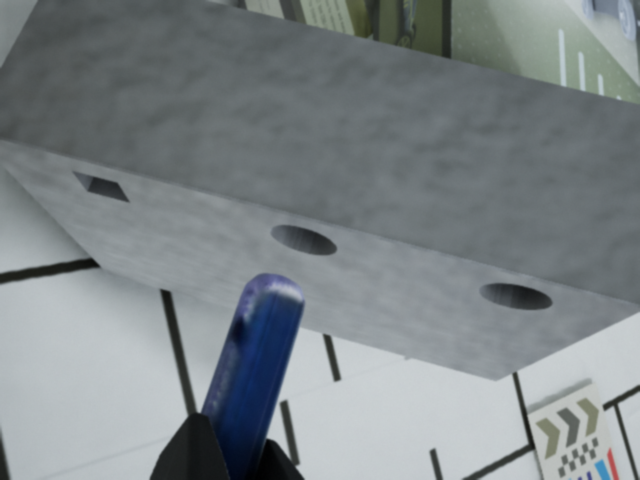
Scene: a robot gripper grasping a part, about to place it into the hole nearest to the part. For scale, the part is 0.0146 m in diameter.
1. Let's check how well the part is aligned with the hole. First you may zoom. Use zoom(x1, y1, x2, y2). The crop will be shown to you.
zoom(60, 90, 450, 480)
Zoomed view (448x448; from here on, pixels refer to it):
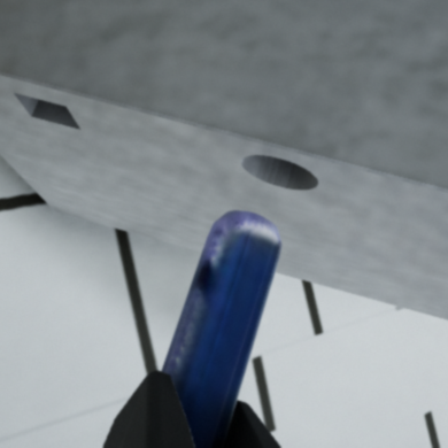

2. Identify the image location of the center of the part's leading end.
(253, 217)

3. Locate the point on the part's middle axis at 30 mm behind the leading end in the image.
(205, 367)

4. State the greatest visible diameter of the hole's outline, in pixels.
80 px

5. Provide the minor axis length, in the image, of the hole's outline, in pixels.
27 px

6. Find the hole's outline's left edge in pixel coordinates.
(241, 161)

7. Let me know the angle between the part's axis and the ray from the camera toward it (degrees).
70°

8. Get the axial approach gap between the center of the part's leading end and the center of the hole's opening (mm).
10.5 mm

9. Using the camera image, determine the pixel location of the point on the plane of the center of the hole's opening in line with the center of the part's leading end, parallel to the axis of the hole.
(267, 169)

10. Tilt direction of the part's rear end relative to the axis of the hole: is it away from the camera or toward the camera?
Toward
